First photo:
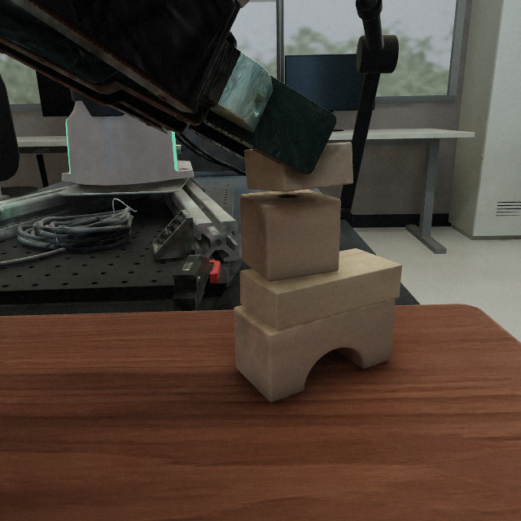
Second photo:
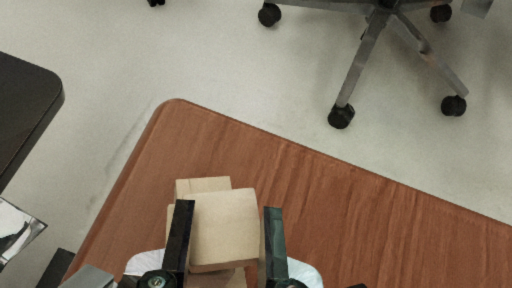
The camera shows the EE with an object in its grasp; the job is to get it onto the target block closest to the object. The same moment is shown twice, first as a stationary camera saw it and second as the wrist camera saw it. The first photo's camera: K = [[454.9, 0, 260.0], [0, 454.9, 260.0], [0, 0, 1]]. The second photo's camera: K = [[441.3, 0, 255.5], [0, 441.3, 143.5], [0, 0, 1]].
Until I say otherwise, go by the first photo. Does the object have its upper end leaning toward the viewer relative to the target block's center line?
no
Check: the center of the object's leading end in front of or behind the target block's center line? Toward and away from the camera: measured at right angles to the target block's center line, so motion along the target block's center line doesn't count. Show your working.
The first photo: lower end at (297, 186), target block at (288, 195)
The second photo: lower end at (221, 234), target block at (200, 237)
Let g be the gap along the axis, d the offset away from the first photo's camera, and s the offset to the right in the first photo
s ≈ 3.6 mm
In the first photo it looks 3.4 mm out along the axis: 0.99 g + 0.17 d = 3.4
In the second photo it looks 7.8 mm across the axis (right is positive): -0.99 d + 0.14 s = 7.8
Solving: g = 4.7 mm, d = -7.4 mm
So: in front
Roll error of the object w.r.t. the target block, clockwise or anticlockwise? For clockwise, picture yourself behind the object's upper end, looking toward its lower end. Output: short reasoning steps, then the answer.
Across its lower end, its midline runs from (263, 190) to (329, 182)
Matched to the target block, that would run from (261, 190) to (332, 182)
So it's rolled about 7° anticlockwise
So: anticlockwise
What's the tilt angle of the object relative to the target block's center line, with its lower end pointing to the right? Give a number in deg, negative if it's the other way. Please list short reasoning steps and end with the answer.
Lower end at (297, 186)
10 mm back along its center line: (296, 158)
If it were straight, that would be at (297, 159)
The difference has a component of 1.7 px to the left
At about 2.75 px/mm, that's 1.7 / 2.75 = 0.6 mm
Its upper end leans asin(0.6 / 10) = 3° that way, so its lower end points to the right
So: 3
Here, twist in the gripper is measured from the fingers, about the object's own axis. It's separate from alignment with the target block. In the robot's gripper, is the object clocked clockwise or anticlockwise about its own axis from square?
anticlockwise
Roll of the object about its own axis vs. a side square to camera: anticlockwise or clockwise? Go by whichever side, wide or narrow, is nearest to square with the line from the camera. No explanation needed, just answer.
anticlockwise
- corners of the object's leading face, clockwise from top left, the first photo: (244, 189), (308, 181), (355, 183), (284, 192)
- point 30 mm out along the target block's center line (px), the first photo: (288, 115)
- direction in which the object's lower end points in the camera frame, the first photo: [0.07, 0.97, 0.23]
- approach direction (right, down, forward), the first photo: [0.02, 0.95, 0.31]
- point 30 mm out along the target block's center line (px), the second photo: (208, 214)
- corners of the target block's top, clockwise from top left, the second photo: (167, 202), (234, 204), (236, 274), (163, 274)
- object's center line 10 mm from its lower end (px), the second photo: (222, 227)
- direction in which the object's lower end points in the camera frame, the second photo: [-0.11, 0.46, 0.88]
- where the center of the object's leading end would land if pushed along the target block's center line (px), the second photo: (219, 237)
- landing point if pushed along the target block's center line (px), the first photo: (297, 199)
